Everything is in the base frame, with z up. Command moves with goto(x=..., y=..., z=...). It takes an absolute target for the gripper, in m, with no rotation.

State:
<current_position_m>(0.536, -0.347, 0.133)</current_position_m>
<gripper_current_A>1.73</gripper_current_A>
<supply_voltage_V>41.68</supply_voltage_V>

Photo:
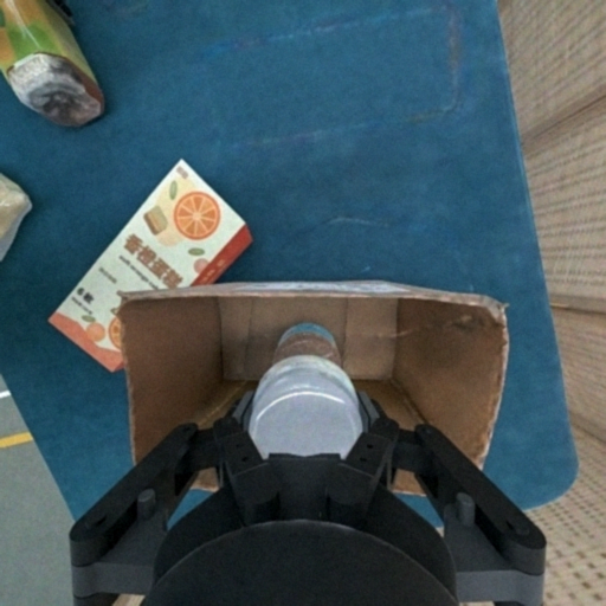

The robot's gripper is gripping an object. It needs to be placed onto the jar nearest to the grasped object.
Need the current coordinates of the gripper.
(0.536, -0.347, 0.133)
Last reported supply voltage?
41.68 V
